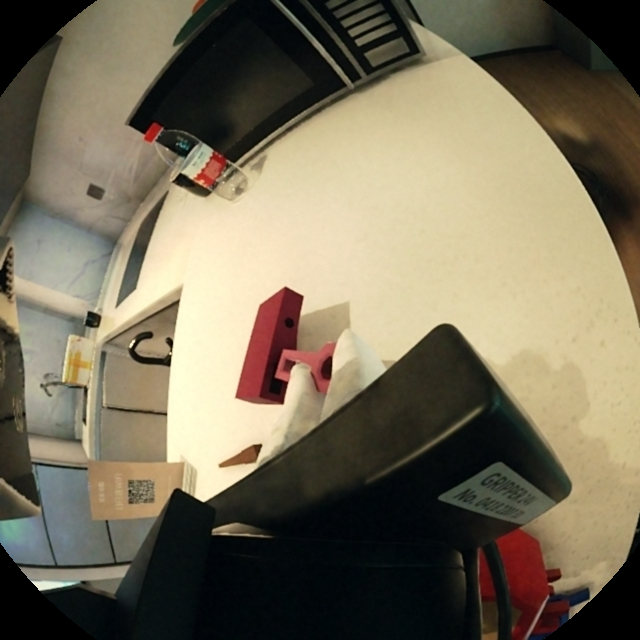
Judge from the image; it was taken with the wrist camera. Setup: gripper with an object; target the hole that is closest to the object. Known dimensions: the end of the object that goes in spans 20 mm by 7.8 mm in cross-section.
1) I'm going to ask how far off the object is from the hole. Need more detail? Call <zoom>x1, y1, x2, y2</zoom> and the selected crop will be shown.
<zoom>240, 300, 350, 410</zoom>
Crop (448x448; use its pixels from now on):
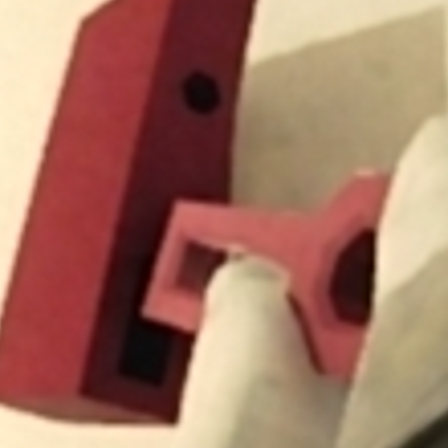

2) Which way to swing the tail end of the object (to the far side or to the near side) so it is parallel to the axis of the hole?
Far side

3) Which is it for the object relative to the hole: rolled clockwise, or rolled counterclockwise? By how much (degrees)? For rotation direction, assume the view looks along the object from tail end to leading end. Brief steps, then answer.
Across its leading end, its midline runs from (160, 320) to (195, 207)
Matched to the hole, that would run from (159, 320) to (196, 208)
So it's rolled about 1° counterclockwise
Answer: Counterclockwise, 1 degree

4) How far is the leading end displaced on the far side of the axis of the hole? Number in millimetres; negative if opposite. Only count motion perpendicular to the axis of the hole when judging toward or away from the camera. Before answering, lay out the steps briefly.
Leading end at (177, 264), hole at (152, 321)
Gap along the axis ≈ 3.7 mm
Pushed straight in, it lands at (166, 267)
Its miss has a component of 26.7 px to the far side
Scale that way ≈ 5.09 px/mm
Offset = 26.7 / 5.09 = 5.2 mm
Answer: +5.2

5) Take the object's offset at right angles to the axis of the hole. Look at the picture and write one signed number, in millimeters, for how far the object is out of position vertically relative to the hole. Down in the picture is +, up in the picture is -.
-8.4 mm

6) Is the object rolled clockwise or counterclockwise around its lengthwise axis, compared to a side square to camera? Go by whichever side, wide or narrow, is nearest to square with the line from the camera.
Clockwise

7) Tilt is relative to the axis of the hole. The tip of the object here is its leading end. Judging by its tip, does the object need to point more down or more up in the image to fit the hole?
down
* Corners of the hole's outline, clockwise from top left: (142, 254), (186, 270), (162, 388), (116, 374)
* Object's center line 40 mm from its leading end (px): (323, 292)
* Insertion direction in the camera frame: [-0.61, 0.27, 0.74]
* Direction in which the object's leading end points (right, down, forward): [-0.61, 0.04, 0.79]
